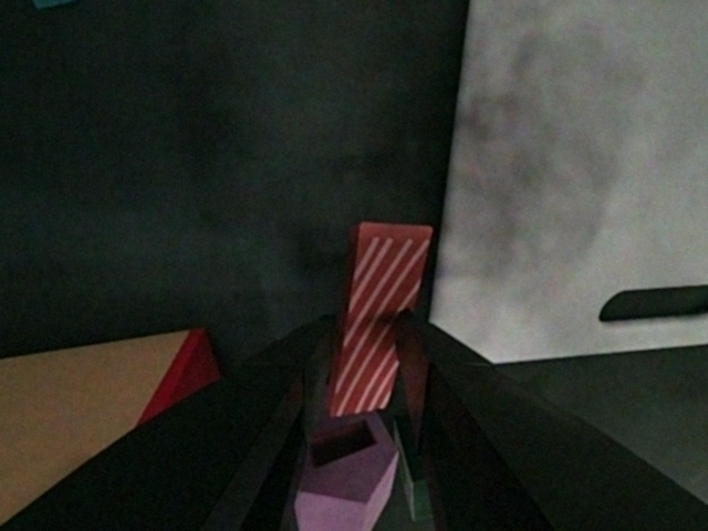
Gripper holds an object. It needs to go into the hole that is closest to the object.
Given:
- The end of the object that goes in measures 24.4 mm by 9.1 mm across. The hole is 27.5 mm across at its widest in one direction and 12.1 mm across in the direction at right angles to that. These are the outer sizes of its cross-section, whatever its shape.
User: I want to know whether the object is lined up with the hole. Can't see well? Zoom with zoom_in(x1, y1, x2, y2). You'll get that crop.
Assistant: zoom_in(210, 130, 550, 470)
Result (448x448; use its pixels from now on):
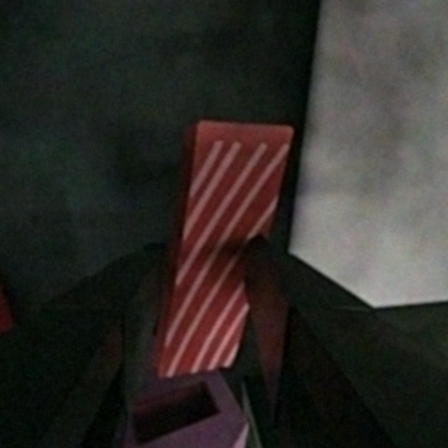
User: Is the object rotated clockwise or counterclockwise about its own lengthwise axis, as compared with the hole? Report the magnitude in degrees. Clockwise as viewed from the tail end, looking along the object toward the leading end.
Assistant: 6° clockwise
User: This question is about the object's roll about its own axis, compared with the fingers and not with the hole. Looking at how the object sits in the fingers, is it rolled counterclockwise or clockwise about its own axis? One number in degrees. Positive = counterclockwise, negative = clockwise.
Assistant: 20
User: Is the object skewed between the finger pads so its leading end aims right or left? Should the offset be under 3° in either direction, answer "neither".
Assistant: left
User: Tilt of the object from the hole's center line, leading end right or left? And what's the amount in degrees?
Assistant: 4° left
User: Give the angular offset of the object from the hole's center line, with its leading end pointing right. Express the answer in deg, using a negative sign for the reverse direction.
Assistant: -4
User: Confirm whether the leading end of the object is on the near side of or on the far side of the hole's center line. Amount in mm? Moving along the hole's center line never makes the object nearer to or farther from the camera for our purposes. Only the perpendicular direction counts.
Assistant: 2 mm to the far side
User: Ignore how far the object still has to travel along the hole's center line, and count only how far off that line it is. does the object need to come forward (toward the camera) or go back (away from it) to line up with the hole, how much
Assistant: forward, 2 mm
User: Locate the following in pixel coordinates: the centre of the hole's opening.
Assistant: (174,410)
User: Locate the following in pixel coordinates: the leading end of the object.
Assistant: (192,360)
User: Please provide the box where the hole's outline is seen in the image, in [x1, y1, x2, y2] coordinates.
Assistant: [130, 382, 218, 443]
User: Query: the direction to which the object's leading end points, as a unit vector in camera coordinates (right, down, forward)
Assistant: [-0.14, 0.91, 0.40]
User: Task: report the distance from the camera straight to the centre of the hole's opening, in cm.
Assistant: 14.4 cm
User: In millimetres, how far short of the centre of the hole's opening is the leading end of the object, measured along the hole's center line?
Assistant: 22 mm
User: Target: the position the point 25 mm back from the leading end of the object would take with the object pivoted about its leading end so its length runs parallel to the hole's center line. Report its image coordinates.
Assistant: (198,299)
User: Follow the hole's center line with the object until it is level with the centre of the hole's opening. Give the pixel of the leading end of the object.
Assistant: (187,407)
